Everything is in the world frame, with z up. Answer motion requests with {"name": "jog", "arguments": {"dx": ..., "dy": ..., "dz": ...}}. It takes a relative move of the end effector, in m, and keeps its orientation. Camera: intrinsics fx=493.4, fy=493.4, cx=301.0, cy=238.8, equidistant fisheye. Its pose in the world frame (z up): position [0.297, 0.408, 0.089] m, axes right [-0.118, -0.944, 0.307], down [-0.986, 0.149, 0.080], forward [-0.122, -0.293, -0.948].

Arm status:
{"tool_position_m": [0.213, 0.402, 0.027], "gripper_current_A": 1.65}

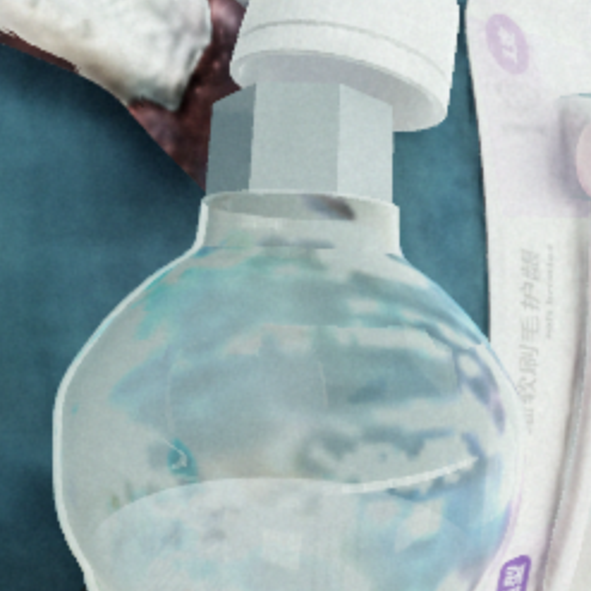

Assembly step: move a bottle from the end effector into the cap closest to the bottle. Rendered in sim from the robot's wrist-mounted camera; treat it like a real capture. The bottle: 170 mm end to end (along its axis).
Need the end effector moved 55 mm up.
{"name": "jog", "arguments": {"dx": 0.000, "dy": 0.000, "dz": 0.055}}
